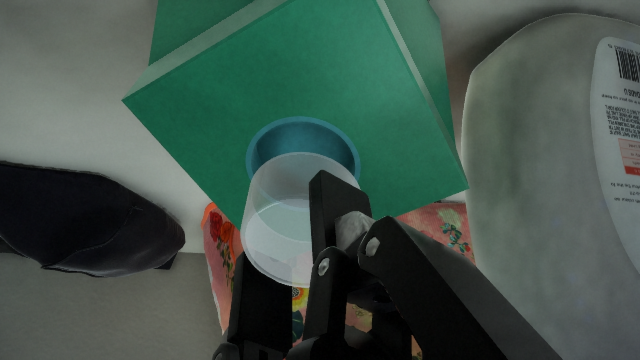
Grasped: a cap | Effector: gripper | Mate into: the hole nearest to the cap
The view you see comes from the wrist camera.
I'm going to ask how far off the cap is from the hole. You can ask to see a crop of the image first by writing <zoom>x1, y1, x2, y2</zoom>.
<zoom>210, 30, 440, 260</zoom>
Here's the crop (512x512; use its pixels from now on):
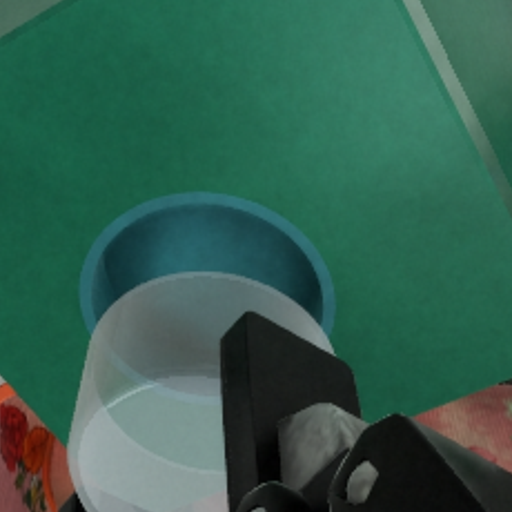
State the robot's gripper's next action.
Shift the cap 2.6 mm left and 4.6 mm away from the camera. Then slide it straight in.
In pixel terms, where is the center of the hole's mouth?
(207, 306)
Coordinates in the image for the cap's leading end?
(212, 379)
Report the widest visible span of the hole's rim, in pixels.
233
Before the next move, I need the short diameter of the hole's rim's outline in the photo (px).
190
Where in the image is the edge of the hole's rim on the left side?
(89, 293)
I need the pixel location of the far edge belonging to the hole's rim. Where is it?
(197, 395)
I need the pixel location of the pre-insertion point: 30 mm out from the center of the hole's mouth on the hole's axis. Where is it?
(195, 403)
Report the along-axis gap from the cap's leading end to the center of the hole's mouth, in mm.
28.3
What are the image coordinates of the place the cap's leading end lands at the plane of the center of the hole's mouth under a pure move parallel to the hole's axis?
(222, 289)
